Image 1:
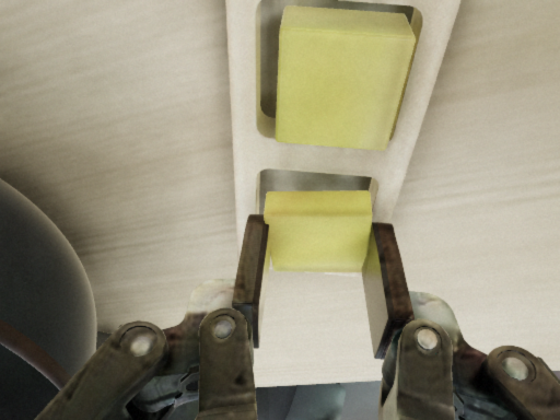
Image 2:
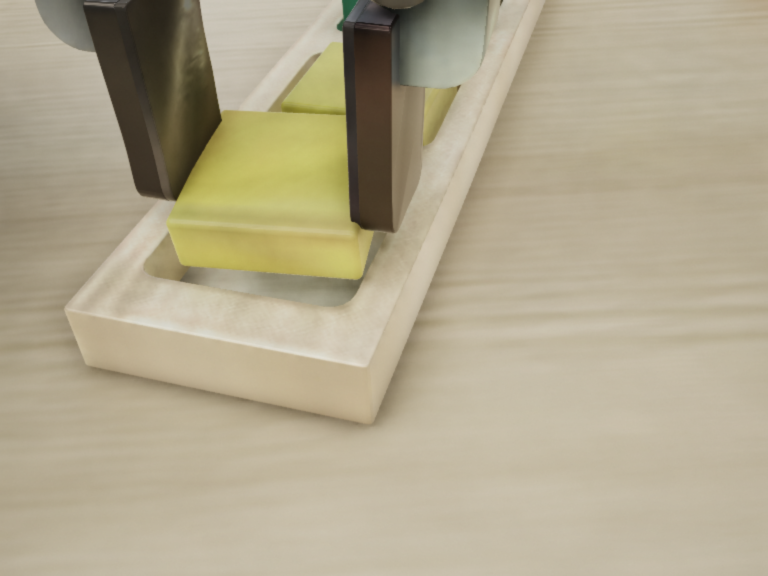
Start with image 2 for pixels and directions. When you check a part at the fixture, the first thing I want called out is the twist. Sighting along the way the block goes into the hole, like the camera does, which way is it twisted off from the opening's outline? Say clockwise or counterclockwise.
counterclockwise
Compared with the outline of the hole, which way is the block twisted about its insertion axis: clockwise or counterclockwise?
It's twisted counterclockwise.
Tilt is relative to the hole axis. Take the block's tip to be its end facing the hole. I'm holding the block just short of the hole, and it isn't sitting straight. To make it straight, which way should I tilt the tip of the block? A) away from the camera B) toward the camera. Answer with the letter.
B
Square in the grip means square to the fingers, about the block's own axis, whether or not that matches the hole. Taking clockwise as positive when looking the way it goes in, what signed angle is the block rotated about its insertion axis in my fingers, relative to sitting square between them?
-5.6°
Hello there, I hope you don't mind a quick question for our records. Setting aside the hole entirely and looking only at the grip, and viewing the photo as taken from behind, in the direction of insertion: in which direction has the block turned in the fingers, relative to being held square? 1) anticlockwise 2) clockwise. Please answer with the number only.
1
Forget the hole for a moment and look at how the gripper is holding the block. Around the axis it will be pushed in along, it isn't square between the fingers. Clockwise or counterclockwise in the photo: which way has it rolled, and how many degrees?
counterclockwise, 5.6 degrees
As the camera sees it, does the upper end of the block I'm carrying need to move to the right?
Yes
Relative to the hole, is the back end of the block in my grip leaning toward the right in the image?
No
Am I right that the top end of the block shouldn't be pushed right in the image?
No
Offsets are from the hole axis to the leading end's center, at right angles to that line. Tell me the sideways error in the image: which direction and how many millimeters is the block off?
Right, 2.1 mm
